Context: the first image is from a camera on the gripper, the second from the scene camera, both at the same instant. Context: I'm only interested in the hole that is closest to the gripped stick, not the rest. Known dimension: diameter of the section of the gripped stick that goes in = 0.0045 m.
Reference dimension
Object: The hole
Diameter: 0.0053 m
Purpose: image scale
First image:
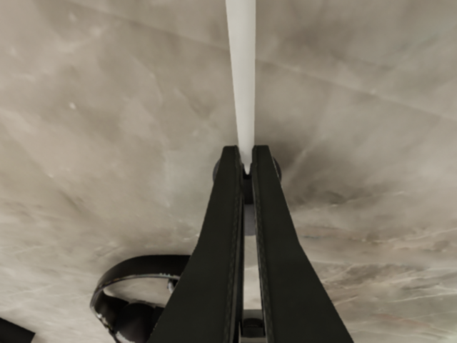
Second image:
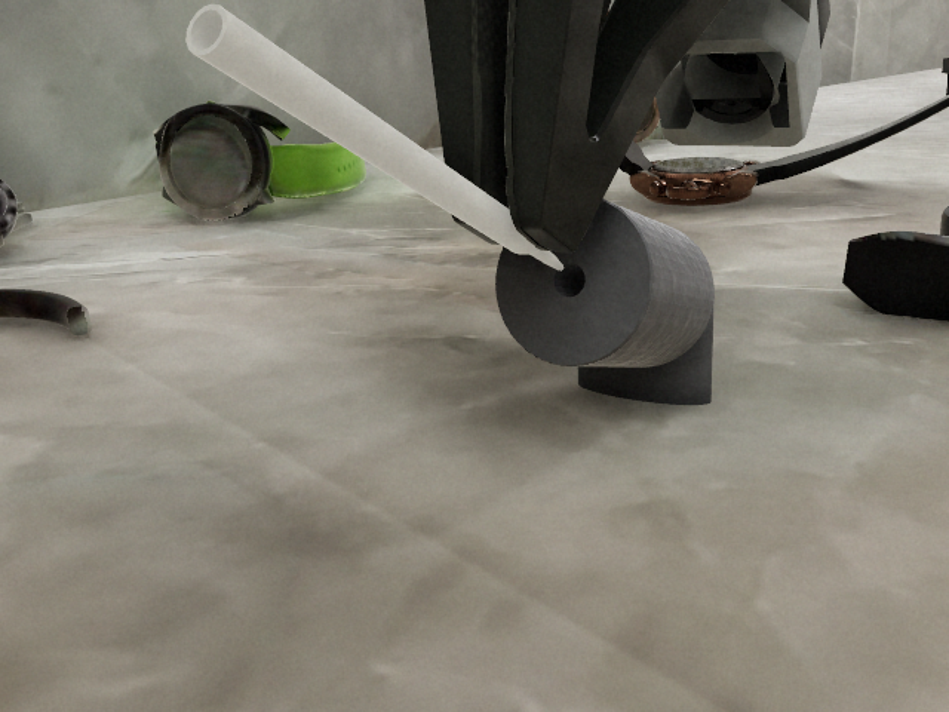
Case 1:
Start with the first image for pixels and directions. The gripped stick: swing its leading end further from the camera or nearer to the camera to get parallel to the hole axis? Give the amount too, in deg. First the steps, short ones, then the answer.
Leading end at (247, 173)
50 mm back along its center line: (244, 87)
If it were straight, that would be at (245, 60)
The difference has a component of 24.2 px nearer to the camera
At about 2.95 px/mm, that's 24.2 / 2.95 = 8.2 mm
Its tail end leans asin(8.2 / 50) = 9° that way, so its leading end points further from the camera
=> nearer, 9°
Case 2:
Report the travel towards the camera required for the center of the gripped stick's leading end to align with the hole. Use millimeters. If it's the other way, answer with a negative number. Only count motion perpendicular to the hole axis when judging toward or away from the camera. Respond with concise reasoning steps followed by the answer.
The first image: leading end at (247, 173), hole at (246, 173)
The second image: leading end at (561, 267), hole at (569, 280)
Let g be the gap along the axis, d the offset away from the first image's camera, and s the offset to the right in the first image
s ≈ 0.3 mm
In the first image it looks 0.1 mm out along the axis: 0.52 g + 0.85 d = 0.1
In the second image it looks -1.6 mm across the axis (down is positive): 0.99 d + 0.1 s = -1.6
Solving: g = 2.9 mm, d = -1.6 mm
=> -1.6
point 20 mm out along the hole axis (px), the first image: (246, 142)
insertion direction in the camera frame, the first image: [0.06, 0.53, 0.84]
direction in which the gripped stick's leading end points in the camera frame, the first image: [0.08, 0.38, 0.92]
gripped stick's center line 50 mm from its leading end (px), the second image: (383, 149)
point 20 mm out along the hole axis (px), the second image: (509, 268)
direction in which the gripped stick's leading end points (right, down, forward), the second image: [0.47, 0.18, 0.87]
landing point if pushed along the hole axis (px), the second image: (569, 269)
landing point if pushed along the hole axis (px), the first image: (247, 177)
